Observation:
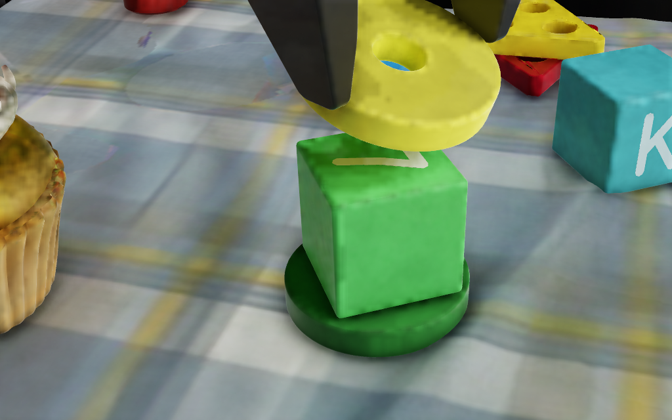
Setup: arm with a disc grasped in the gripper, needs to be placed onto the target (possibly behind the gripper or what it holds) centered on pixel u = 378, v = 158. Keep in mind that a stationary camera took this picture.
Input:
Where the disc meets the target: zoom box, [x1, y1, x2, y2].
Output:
[220, 0, 580, 360]
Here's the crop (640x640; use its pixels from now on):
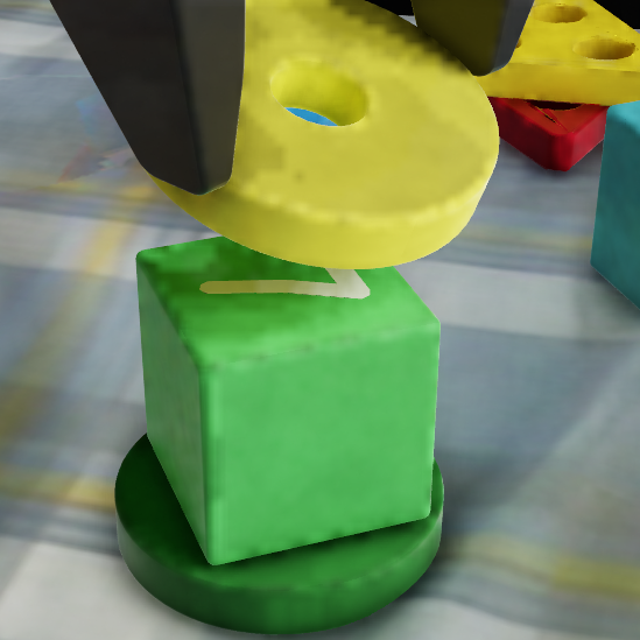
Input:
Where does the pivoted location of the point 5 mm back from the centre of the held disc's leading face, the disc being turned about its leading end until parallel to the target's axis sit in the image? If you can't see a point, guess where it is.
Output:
(303, 103)
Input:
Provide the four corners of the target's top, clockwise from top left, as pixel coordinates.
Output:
(131, 247), (351, 208), (446, 319), (200, 368)
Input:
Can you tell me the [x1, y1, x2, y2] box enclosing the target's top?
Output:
[131, 208, 446, 368]
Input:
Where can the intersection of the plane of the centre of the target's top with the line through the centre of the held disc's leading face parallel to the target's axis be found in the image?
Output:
(303, 260)
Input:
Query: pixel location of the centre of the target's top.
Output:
(281, 282)
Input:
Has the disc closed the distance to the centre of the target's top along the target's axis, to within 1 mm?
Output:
no
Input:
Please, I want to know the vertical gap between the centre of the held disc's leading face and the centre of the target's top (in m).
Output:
0.0163
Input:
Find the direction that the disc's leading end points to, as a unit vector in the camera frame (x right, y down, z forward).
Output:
[-0.22, 0.66, 0.72]
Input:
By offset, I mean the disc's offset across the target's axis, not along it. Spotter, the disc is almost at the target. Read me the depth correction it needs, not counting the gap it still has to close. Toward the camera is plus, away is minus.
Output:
+5.3 mm
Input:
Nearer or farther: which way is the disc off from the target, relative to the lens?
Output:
Farther
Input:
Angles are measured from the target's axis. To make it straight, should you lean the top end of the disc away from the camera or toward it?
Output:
away
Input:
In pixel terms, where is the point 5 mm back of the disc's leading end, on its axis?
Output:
(314, 109)
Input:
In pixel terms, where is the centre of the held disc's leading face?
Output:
(303, 142)
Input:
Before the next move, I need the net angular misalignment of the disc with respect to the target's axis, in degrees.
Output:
20.3
